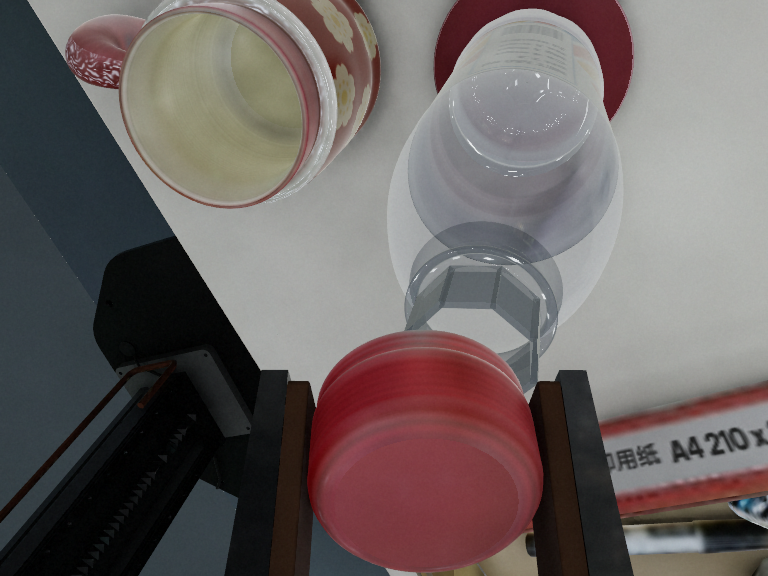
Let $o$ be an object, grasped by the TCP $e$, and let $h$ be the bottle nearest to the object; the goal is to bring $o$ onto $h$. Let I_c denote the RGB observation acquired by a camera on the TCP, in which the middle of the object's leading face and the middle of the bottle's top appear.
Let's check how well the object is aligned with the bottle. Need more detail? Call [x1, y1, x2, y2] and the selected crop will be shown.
[200, 136, 640, 576]
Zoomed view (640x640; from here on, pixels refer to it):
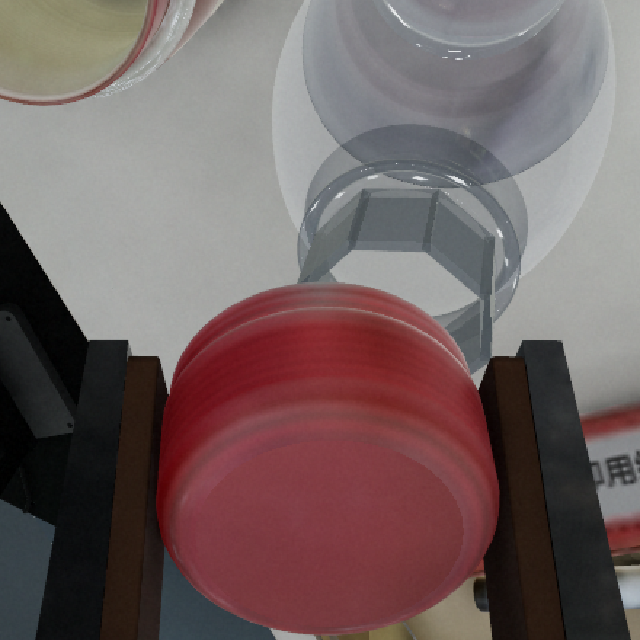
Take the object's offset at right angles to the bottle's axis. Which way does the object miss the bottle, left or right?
left
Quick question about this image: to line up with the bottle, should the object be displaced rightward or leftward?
It should be displaced rightward.
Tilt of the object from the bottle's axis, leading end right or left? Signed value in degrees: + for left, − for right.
13
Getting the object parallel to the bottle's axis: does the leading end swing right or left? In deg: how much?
right, 13°
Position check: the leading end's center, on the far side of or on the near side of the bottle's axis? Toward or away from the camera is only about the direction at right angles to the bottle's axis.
near side
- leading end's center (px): (320, 403)
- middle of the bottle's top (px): (392, 324)
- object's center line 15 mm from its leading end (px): (326, 512)
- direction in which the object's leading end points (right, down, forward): [0.01, -0.51, 0.86]
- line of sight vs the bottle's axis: 36°
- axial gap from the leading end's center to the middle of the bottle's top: 26.4 mm
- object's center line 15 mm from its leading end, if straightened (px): (290, 508)
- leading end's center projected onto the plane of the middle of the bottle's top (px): (358, 269)
